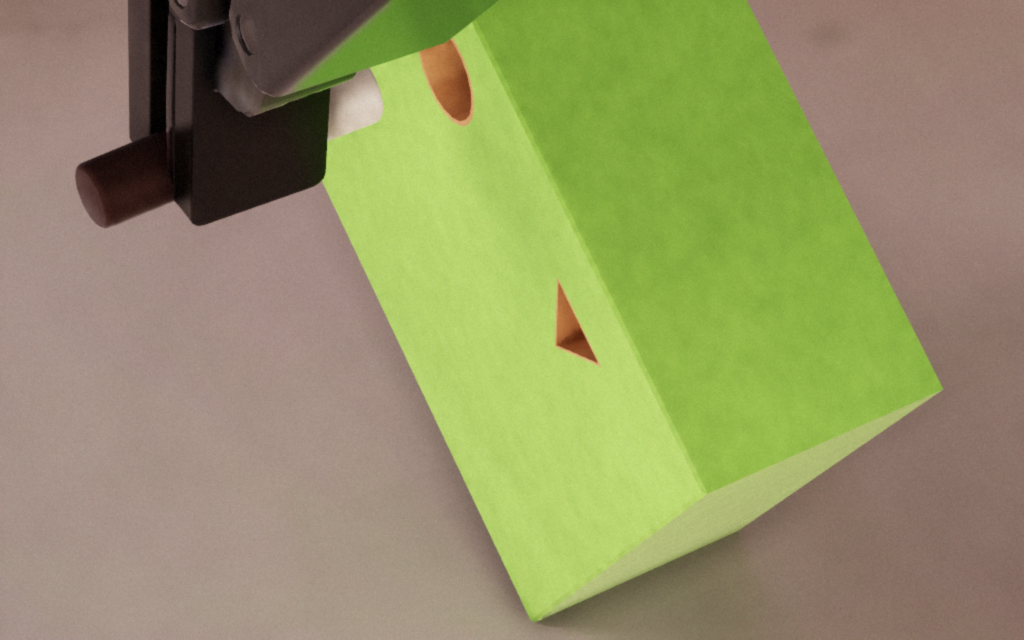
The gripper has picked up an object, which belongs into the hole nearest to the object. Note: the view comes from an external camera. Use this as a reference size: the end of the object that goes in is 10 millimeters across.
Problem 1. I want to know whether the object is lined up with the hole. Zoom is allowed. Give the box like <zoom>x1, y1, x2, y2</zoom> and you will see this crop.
<zoom>300, 0, 510, 210</zoom>
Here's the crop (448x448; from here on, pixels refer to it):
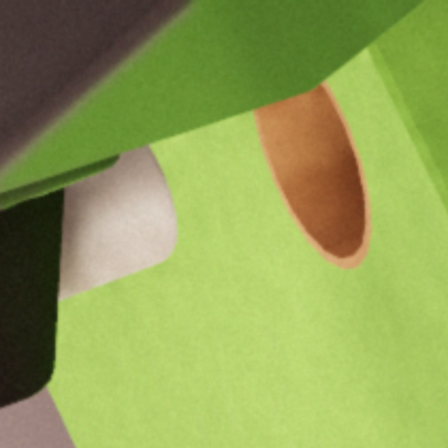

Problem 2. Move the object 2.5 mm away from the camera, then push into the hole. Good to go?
Yes. It's already straight, so go ahead.

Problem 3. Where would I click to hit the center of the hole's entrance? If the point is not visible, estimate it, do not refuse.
(310, 153)

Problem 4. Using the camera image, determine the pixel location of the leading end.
(145, 189)

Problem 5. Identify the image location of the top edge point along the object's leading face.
(118, 119)

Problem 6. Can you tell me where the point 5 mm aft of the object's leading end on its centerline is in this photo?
(80, 213)

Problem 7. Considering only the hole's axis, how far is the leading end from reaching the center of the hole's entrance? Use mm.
13.1 mm

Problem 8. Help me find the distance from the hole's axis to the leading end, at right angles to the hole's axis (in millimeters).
2.9
